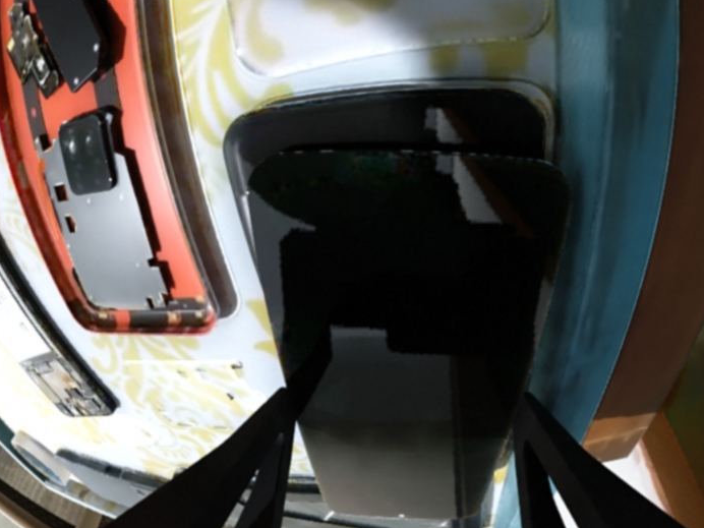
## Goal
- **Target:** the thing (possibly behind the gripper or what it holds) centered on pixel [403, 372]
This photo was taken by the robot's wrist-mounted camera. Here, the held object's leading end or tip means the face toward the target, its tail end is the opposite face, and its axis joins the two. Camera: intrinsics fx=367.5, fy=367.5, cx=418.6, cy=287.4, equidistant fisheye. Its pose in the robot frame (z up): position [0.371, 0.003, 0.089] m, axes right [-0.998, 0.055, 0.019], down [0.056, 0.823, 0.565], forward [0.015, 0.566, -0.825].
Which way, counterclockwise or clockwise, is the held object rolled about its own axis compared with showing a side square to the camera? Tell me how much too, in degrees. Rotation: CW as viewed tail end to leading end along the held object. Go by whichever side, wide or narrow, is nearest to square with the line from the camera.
1.2 deg counterclockwise
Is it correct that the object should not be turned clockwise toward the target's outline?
Yes
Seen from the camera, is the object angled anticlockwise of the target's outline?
No
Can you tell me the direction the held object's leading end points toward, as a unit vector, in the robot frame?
[-0.02, 0.06, -1.00]
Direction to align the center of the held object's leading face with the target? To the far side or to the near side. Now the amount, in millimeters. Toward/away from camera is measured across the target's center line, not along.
11.7 mm to the near side
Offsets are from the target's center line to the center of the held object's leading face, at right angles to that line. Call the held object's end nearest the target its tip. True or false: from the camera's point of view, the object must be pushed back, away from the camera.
False
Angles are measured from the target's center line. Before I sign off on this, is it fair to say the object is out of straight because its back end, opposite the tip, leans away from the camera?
No
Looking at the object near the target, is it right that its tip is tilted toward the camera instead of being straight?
No
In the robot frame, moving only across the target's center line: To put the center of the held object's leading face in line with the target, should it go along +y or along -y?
-y
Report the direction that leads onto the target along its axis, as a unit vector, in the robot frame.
[0.00, 0.00, -1.00]
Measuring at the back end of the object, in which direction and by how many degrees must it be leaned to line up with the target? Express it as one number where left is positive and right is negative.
-1.5°
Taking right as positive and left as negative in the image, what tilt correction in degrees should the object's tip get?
-1.5°
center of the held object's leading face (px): x=404, y=415
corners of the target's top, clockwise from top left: x=212, y=120, x=551, y=89, x=495, y=476, x=341, y=482
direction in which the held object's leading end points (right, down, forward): [0.01, -0.51, 0.86]
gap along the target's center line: 8.6 mm
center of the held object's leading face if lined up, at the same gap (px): x=403, y=393
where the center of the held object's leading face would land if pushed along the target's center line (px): x=404, y=395
